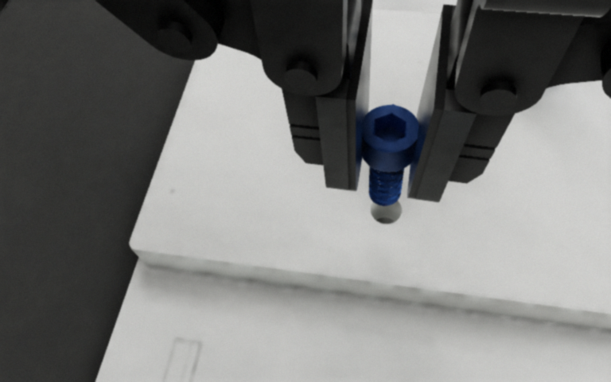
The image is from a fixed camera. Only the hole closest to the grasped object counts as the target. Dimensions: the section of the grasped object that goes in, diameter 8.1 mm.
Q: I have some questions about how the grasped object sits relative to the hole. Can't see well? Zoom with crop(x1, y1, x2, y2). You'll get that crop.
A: crop(320, 100, 500, 280)
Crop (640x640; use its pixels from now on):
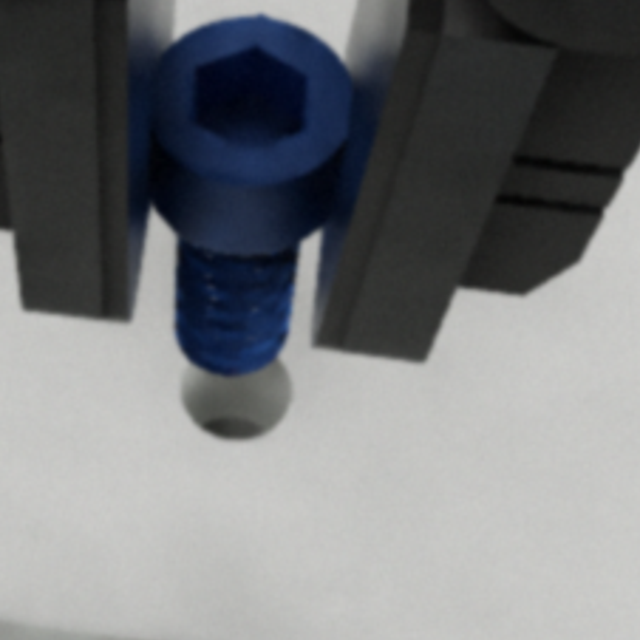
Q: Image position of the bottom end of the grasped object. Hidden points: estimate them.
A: [230, 330]
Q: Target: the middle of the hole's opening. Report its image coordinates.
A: [236, 389]
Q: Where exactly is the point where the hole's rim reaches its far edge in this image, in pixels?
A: [238, 341]
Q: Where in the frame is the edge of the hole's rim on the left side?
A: [180, 385]
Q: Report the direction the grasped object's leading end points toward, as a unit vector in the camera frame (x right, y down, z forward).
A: [0.09, 0.50, 0.86]
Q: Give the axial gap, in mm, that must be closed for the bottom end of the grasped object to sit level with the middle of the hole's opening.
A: 20.2 mm
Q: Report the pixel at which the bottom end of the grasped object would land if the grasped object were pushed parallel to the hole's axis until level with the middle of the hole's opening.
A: [224, 450]
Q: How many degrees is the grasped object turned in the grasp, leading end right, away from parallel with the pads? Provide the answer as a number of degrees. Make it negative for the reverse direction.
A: 2
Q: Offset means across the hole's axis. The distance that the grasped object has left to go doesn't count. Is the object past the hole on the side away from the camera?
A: No
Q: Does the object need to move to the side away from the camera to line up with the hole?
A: Yes
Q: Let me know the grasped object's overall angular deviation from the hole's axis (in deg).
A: 1°
